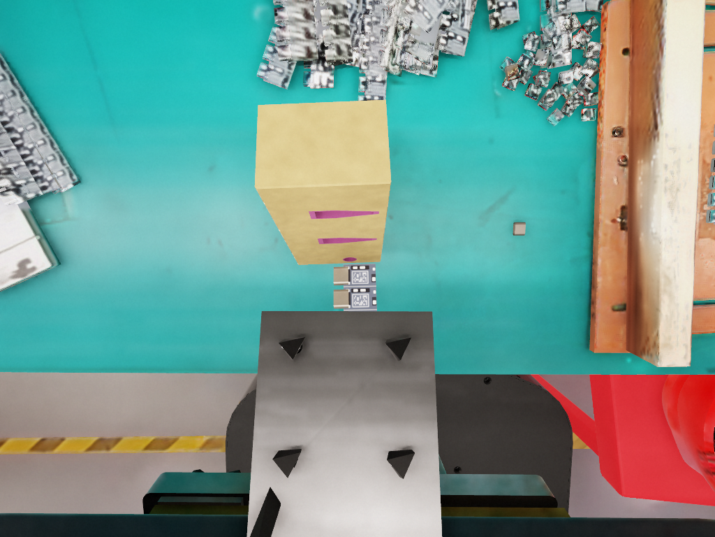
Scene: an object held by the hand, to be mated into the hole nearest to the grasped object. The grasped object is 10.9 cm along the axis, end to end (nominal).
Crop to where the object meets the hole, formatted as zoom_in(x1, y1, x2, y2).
zoom_in(300, 220, 400, 320)
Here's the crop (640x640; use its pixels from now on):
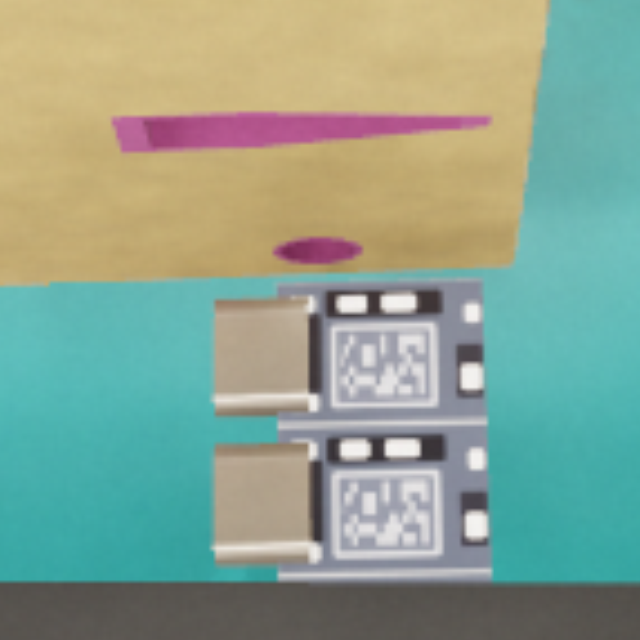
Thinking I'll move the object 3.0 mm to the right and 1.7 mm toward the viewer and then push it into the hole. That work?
Not yet. That move goes the wrong way. Move the object 3.0 mm to the left and 1.7 mm toward the viewer. Then guide it straight in.
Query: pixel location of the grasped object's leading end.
(348, 282)
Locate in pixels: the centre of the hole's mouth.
(303, 128)
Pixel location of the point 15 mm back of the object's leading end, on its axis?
(354, 483)
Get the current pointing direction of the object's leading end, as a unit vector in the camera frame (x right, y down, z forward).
[-0.03, -0.96, 0.28]
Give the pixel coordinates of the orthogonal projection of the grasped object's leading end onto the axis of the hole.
(307, 276)
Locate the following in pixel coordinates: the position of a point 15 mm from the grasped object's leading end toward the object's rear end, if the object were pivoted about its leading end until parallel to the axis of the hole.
(355, 483)
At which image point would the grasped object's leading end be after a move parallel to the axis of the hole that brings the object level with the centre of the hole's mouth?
(343, 135)
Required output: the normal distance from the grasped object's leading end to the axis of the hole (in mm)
3.4 mm
